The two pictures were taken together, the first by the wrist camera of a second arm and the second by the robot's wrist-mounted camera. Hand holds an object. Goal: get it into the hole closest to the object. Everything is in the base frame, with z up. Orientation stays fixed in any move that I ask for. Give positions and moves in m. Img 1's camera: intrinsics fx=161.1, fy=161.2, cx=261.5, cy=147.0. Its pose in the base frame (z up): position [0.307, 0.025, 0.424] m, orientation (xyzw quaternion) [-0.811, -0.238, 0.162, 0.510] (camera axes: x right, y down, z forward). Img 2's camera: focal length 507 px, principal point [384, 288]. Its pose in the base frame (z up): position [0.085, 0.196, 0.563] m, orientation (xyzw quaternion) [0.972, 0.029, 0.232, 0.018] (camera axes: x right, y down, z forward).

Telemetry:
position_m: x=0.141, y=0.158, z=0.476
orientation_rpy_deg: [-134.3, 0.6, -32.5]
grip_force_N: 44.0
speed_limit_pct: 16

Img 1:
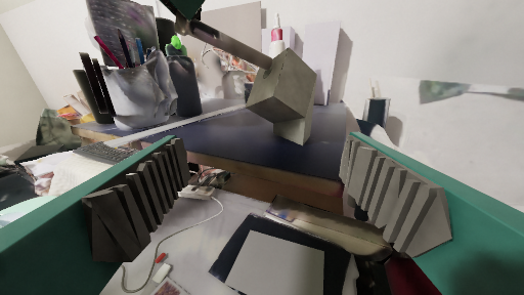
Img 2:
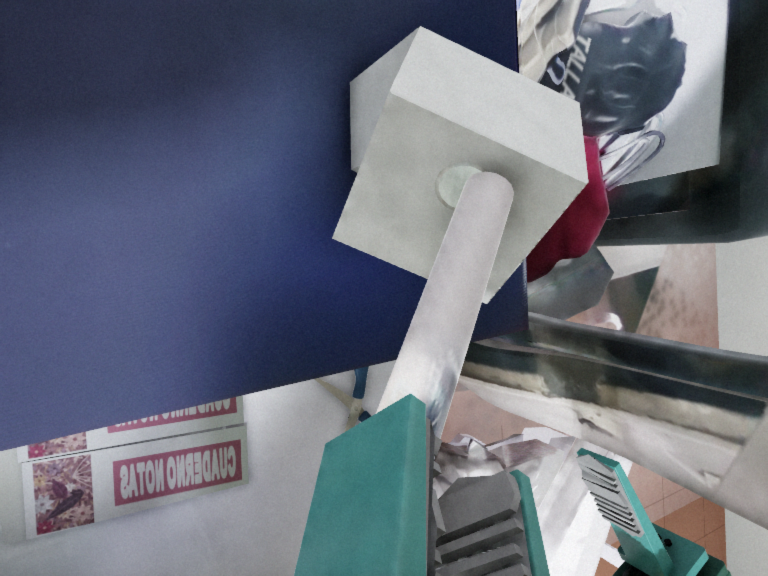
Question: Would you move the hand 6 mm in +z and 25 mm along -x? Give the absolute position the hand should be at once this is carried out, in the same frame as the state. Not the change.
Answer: x=0.116, y=0.158, z=0.482
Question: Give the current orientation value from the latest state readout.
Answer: [-134.3, 0.6, -32.5]
